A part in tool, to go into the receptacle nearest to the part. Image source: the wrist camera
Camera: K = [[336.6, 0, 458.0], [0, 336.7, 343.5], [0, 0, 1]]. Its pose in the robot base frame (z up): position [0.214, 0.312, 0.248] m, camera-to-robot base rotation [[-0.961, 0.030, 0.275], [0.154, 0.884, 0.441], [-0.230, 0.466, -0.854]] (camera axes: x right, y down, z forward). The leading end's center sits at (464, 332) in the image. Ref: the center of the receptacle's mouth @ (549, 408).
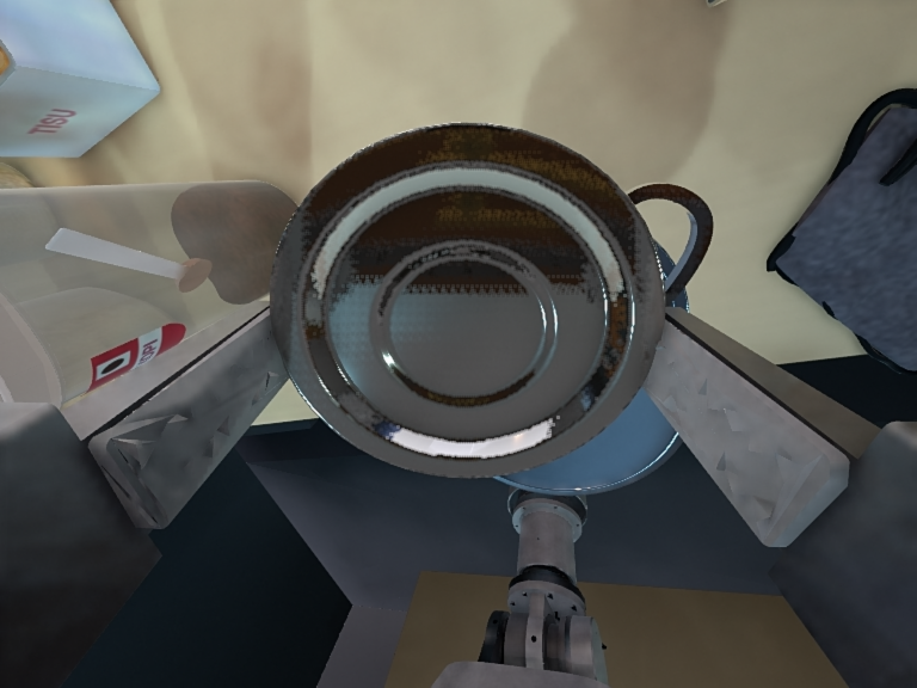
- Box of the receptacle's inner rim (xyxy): [436, 298, 682, 488]
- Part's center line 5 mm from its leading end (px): (464, 344)
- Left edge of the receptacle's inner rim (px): (436, 386)
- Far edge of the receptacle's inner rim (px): (529, 486)
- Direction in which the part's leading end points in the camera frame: [0.03, -0.49, 0.87]
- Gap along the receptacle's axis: 14.5 mm
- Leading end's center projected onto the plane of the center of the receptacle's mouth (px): (477, 307)
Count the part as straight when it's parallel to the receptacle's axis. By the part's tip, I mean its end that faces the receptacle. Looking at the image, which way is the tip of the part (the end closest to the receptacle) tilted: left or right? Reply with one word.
left
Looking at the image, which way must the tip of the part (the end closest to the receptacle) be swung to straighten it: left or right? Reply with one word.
right
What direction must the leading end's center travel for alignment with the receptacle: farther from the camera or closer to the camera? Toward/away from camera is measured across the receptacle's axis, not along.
Farther
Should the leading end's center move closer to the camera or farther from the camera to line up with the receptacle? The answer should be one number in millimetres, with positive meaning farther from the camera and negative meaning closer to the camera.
26.8
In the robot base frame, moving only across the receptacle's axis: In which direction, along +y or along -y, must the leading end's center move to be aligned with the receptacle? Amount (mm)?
+y, 31.1 mm
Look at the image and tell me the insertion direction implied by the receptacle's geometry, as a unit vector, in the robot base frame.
[0.00, 0.00, -1.00]
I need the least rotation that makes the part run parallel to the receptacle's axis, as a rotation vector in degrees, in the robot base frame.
[3, 11, 0]
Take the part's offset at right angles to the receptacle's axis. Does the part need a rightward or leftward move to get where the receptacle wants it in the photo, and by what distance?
Rightward, 22.8 mm
